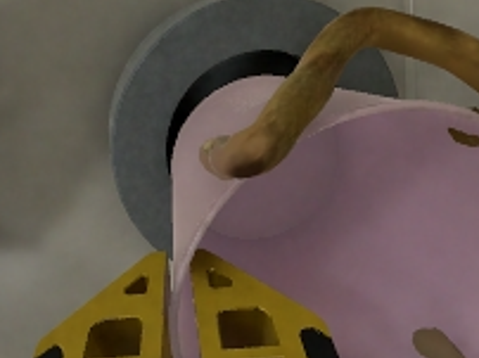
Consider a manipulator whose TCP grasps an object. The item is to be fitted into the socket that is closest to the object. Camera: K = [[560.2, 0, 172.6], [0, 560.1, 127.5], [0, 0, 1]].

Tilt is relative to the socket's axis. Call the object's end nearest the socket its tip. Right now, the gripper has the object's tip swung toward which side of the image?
Left
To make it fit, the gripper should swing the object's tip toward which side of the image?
Right
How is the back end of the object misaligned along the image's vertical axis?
Tilted down
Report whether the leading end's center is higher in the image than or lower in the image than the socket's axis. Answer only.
Lower
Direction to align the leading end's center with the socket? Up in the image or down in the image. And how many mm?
4 mm up
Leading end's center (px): x=258, y=161
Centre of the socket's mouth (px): x=261, y=146
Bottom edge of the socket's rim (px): x=258, y=235
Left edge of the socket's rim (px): x=165, y=150
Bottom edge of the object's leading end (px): x=253, y=239
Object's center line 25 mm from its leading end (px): x=280, y=188
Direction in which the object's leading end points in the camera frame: [-0.17, -0.32, 0.93]
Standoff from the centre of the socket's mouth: 6 mm
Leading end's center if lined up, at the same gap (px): x=266, y=150
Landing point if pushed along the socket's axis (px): x=254, y=157
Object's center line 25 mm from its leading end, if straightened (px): x=278, y=182
